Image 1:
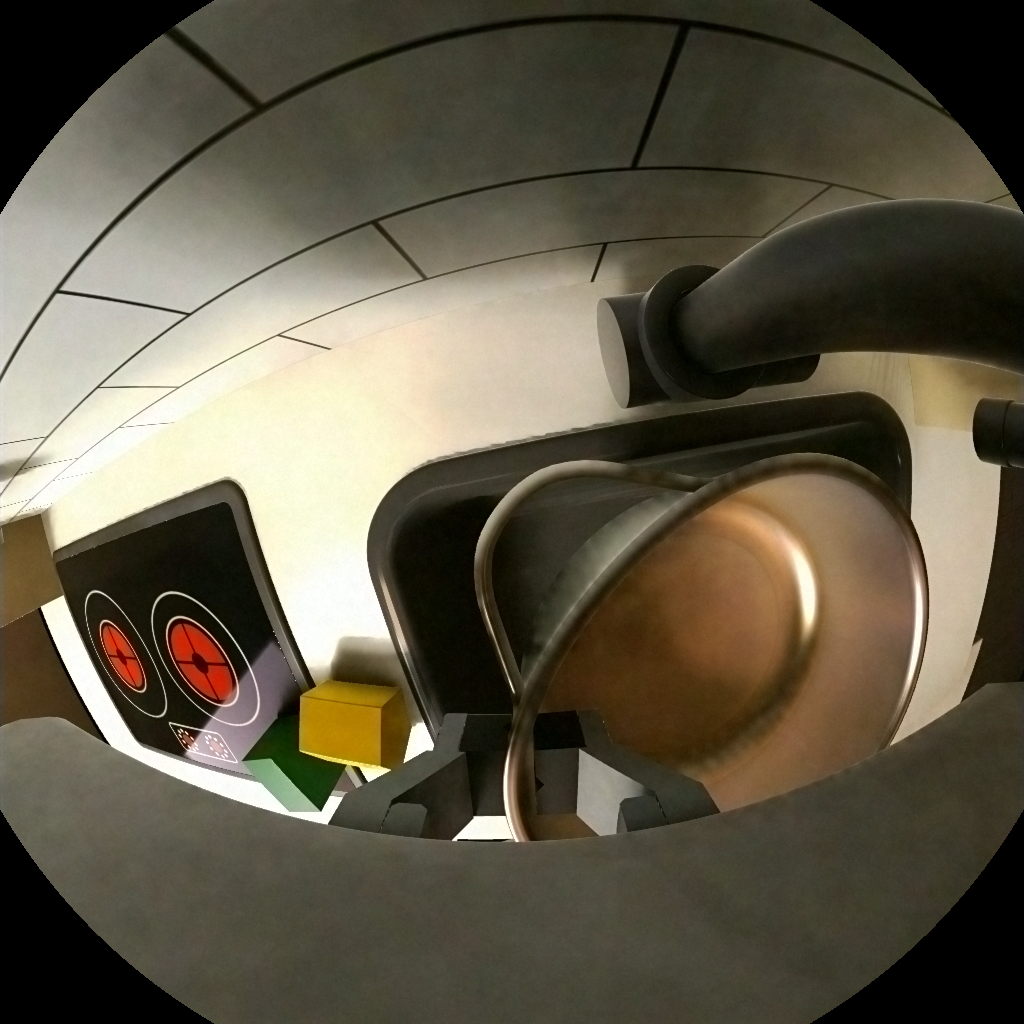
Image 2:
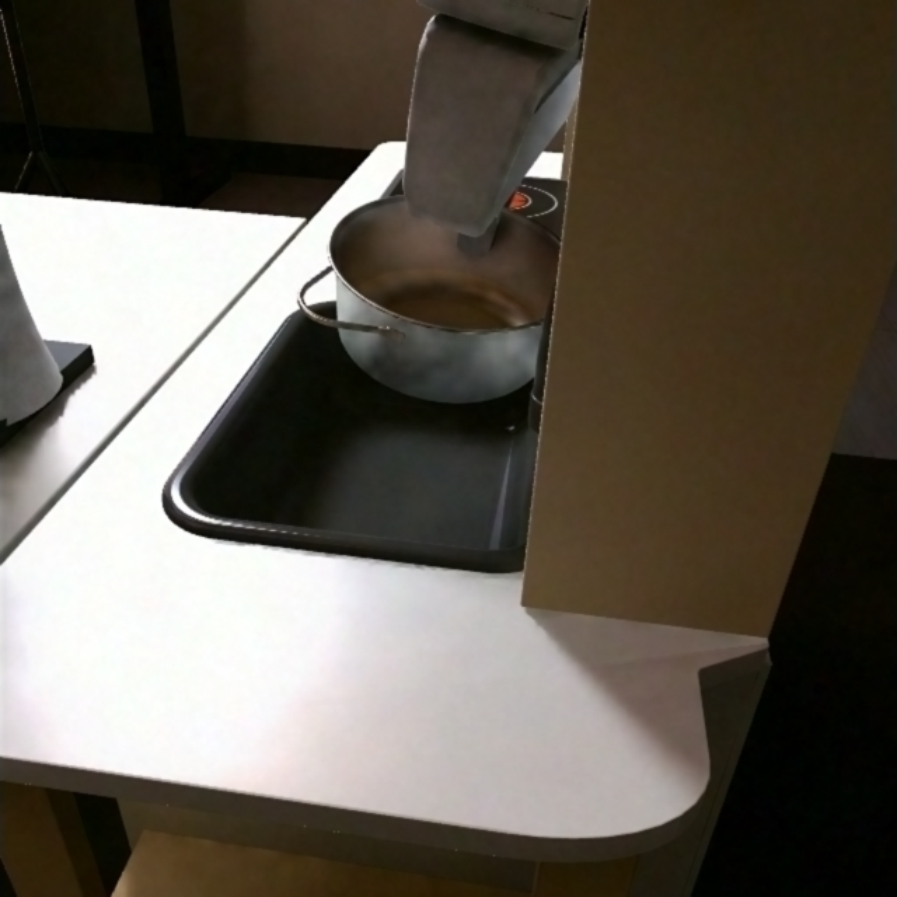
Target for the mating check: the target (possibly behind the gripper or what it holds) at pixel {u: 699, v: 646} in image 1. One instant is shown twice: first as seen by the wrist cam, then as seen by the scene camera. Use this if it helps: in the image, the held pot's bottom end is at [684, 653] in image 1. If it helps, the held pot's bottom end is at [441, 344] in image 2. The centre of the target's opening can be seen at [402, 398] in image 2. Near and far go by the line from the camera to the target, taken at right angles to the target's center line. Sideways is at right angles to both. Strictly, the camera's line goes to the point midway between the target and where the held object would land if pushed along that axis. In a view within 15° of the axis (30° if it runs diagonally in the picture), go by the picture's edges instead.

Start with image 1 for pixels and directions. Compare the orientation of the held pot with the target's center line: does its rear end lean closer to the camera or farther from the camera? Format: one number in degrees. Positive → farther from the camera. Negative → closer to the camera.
-3

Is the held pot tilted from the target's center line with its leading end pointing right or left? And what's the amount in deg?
12° left

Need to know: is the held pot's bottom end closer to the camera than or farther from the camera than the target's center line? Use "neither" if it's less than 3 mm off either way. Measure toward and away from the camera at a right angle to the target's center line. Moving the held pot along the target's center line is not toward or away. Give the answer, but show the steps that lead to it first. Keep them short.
Image 1: leading end at [684, 653], target at [699, 646]
Image 2: leading end at [441, 344], target at [402, 398]
Let g be the gap along the axis, d the offset away from image 1's camera, and s the offset to the right in image 1
s ≈ -5.9 mm
In image 1 it looks -0.9 mm out along the axis: 0.62 g + 0.78 d + 0.02 s = -0.9
In image 2 it looks 28.2 mm out along the axis: 0.87 g - 0.11 d - 0.48 s = 28.2
Solving: g = 26.4 mm, d = -22.0 mm
Answer: Closer

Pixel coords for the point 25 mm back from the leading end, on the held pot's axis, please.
[722, 687]

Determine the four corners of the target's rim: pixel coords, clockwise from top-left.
[368, 505], [902, 409], [869, 706], [475, 801]

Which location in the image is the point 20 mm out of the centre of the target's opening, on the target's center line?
[716, 674]

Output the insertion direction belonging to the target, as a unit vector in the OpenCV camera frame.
[0.08, -0.23, 0.97]

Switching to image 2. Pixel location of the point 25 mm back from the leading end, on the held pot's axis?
[448, 304]

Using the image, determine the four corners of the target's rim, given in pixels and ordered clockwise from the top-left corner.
[311, 299], [563, 323], [547, 557], [162, 510]

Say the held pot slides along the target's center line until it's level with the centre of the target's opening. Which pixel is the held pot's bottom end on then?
[439, 389]

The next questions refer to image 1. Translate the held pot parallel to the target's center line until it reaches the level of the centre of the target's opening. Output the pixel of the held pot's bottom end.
[663, 616]

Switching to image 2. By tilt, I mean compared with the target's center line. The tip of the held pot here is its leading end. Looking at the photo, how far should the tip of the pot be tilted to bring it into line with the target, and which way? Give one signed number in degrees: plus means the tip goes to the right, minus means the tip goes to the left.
5°

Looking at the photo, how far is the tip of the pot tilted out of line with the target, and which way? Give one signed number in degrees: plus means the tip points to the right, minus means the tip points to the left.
-5°
